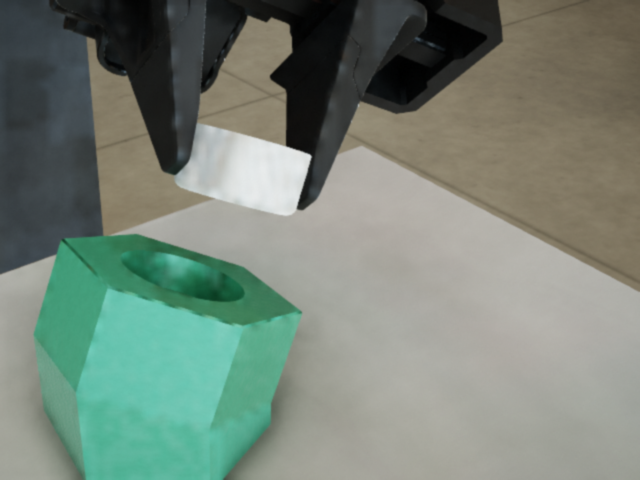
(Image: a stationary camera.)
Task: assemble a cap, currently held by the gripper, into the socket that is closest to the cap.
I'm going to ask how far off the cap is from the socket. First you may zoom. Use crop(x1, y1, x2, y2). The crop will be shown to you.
crop(90, 80, 360, 350)
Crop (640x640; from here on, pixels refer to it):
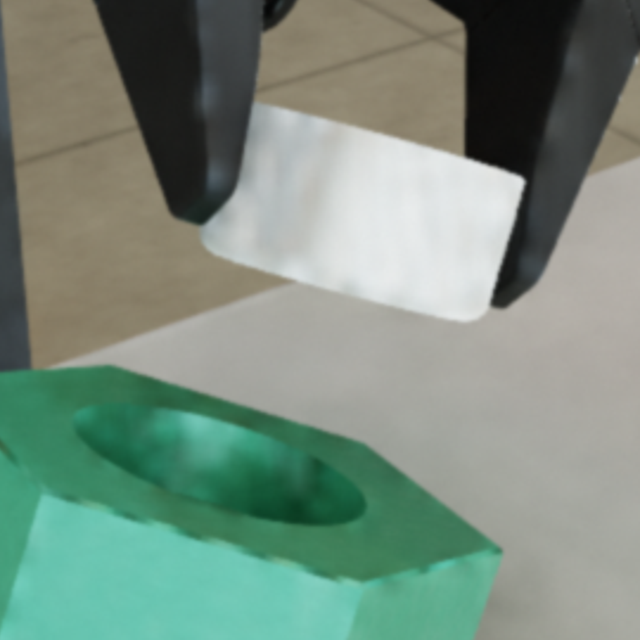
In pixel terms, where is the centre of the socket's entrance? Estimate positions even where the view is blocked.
(224, 462)
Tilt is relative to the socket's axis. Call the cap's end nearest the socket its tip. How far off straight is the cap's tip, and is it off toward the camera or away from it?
8°, toward the camera
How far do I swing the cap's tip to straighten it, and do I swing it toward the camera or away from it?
8°, away from the camera
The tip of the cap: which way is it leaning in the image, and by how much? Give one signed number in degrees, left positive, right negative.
-3°
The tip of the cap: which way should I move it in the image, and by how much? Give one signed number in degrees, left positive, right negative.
3°
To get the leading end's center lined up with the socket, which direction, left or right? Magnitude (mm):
7.4 mm left
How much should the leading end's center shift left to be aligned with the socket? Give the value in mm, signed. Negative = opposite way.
7.4
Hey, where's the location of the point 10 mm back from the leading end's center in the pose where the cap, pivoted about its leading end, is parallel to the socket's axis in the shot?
(366, 213)
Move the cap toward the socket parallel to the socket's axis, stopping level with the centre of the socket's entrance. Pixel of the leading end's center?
(277, 487)
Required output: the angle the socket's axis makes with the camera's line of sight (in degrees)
75
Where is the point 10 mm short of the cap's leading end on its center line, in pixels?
(362, 211)
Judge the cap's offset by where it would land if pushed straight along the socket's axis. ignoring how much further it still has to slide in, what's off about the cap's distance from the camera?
it's too close
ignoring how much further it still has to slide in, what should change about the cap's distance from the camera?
make it farther
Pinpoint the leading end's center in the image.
(341, 288)
